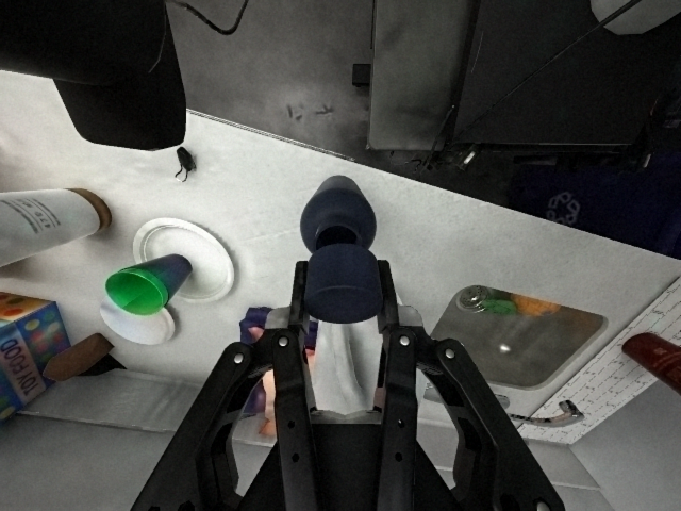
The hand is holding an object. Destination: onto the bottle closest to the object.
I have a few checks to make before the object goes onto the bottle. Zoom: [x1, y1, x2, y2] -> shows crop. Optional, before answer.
[260, 180, 390, 310]
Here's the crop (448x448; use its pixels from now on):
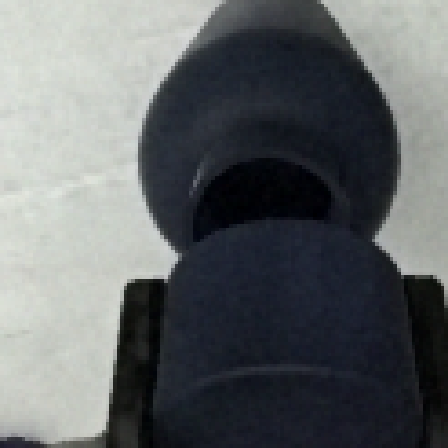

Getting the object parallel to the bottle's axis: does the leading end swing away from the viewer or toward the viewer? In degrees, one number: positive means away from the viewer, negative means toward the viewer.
25.0

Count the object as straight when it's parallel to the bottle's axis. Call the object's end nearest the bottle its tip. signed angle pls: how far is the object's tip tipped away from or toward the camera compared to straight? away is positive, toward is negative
-25.0°

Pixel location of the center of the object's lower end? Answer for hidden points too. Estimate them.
[285, 297]

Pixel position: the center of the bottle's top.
[267, 230]

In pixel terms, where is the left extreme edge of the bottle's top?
[182, 230]

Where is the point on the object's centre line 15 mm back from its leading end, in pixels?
[285, 369]

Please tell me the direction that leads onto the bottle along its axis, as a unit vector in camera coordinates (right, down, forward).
[0.00, -0.42, 0.91]

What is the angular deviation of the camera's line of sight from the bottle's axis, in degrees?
22.4

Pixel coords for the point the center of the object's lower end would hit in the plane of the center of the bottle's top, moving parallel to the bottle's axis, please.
[283, 233]

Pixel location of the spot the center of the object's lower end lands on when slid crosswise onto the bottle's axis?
[265, 294]

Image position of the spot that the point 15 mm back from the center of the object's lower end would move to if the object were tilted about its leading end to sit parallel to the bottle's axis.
[286, 341]
